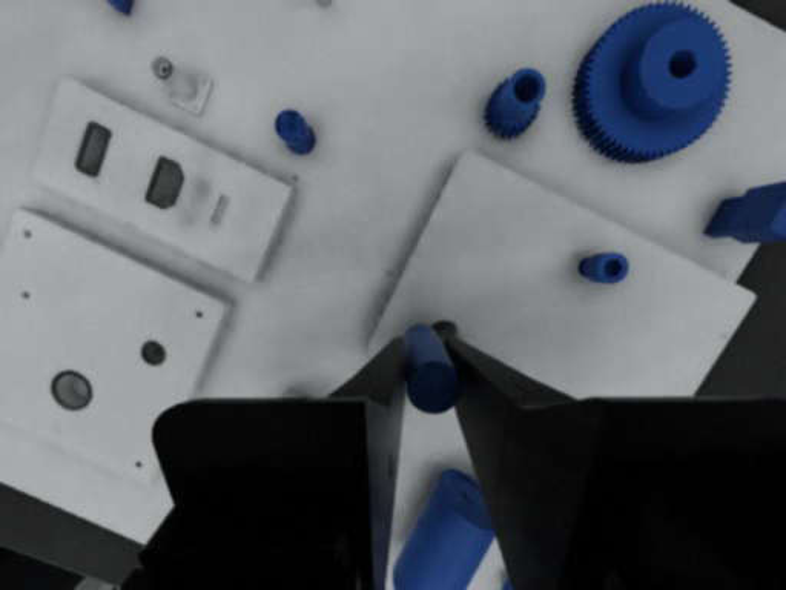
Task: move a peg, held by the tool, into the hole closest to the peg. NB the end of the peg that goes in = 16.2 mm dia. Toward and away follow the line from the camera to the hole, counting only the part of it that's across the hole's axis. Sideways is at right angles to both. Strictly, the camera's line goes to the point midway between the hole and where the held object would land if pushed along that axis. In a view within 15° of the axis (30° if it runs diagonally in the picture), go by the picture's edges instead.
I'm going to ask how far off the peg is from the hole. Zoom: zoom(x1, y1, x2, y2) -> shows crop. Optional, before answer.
zoom(320, 270, 480, 430)
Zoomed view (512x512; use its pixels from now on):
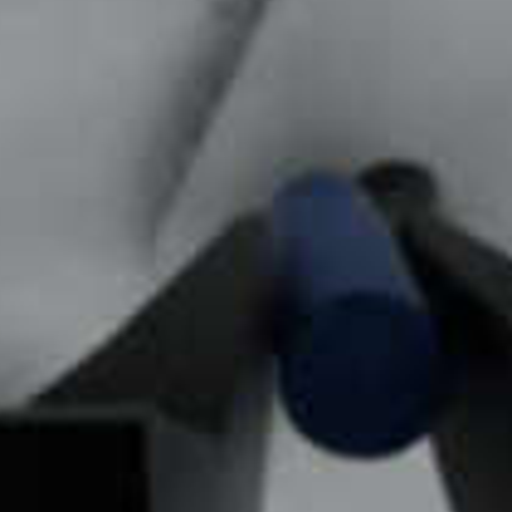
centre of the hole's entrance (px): [396, 216]
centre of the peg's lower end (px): [320, 223]
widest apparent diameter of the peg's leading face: 109 px
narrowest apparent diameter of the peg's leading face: 106 px
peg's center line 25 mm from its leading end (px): [340, 282]
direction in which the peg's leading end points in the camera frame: [0.00, -0.12, 0.99]
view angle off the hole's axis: 18 degrees
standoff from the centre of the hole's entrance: 1.9 mm
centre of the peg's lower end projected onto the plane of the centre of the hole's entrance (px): [319, 219]

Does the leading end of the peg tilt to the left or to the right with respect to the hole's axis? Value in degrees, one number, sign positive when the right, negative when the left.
-1
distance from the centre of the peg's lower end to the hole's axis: 11.5 mm
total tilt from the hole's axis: 1 degree
